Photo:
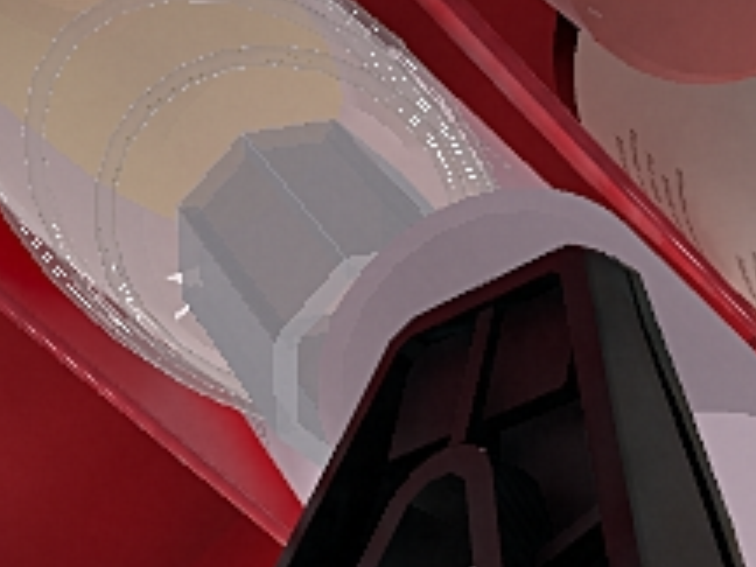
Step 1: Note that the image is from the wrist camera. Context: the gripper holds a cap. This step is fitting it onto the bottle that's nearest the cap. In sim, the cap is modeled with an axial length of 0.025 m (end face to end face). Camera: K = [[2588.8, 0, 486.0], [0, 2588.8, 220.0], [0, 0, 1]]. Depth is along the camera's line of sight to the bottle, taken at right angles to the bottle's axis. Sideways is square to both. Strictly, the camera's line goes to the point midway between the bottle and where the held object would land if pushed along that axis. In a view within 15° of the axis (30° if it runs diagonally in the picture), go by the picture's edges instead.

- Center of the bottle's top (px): x=397, y=365
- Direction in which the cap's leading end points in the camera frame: [-0.38, -0.44, 0.81]
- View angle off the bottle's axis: 34 deg
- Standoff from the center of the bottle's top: 9.7 mm
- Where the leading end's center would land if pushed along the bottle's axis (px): x=430, y=284

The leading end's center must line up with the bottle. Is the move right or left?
Left

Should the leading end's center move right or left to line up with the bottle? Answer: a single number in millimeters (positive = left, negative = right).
+4.6

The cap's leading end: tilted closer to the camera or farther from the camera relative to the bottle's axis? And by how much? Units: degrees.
2 deg closer

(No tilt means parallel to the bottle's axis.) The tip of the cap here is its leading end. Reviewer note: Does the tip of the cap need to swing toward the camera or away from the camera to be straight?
The tip needs to swing 2° away from the camera.

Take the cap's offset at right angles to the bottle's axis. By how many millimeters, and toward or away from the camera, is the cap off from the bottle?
3.0 mm toward the camera.
